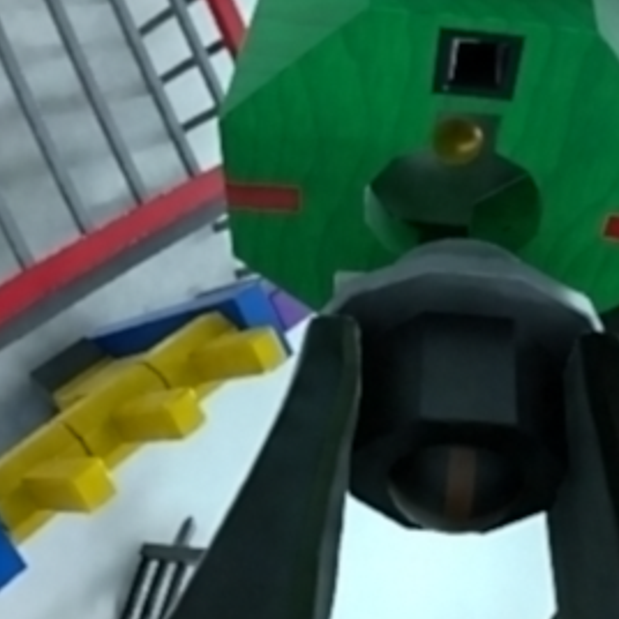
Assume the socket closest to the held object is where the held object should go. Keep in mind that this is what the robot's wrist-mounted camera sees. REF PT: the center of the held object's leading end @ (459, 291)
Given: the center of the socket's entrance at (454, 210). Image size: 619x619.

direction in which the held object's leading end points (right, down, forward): [-0.01, -0.80, 0.60]
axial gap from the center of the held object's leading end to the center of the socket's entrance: 0.0086 m
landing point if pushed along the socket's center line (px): (460, 247)

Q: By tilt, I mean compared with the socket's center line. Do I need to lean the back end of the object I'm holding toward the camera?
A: No.

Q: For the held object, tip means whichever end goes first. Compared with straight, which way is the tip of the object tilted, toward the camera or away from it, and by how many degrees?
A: Away from the camera, 4.4°

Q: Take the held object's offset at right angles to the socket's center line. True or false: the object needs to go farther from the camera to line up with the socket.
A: False

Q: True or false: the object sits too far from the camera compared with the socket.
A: True

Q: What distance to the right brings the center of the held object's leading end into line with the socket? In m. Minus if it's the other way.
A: -0.0009

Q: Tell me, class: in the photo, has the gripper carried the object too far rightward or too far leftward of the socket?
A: It has carried it too far rightward.
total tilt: 4.4°
